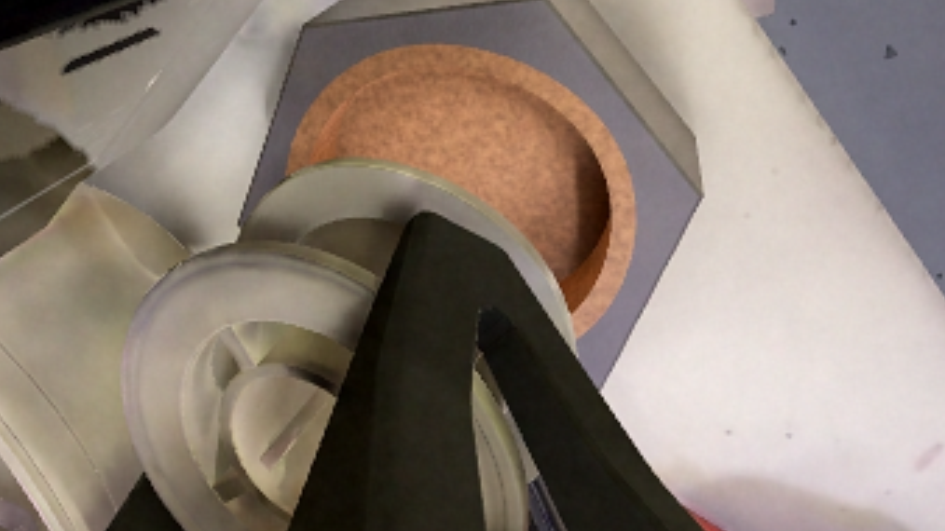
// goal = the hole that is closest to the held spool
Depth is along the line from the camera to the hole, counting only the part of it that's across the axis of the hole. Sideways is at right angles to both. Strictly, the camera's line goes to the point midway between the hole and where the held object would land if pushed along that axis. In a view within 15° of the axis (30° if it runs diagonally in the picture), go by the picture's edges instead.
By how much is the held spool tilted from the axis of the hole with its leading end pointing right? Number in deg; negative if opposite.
9.2

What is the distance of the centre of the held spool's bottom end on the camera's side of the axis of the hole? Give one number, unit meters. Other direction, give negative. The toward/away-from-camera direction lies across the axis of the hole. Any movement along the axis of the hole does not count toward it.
-0.004

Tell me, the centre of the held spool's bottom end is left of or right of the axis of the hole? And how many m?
0.000 m
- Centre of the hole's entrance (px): [452, 212]
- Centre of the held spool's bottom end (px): [393, 332]
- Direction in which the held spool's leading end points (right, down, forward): [0.42, -0.25, 0.87]
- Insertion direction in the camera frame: [0.26, -0.27, 0.93]
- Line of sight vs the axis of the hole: 26.3 deg
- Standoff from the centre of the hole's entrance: 0.039 m
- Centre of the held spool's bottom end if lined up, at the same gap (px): [405, 313]
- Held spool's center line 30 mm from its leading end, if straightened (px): [335, 455]
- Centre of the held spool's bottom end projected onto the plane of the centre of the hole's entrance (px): [442, 228]
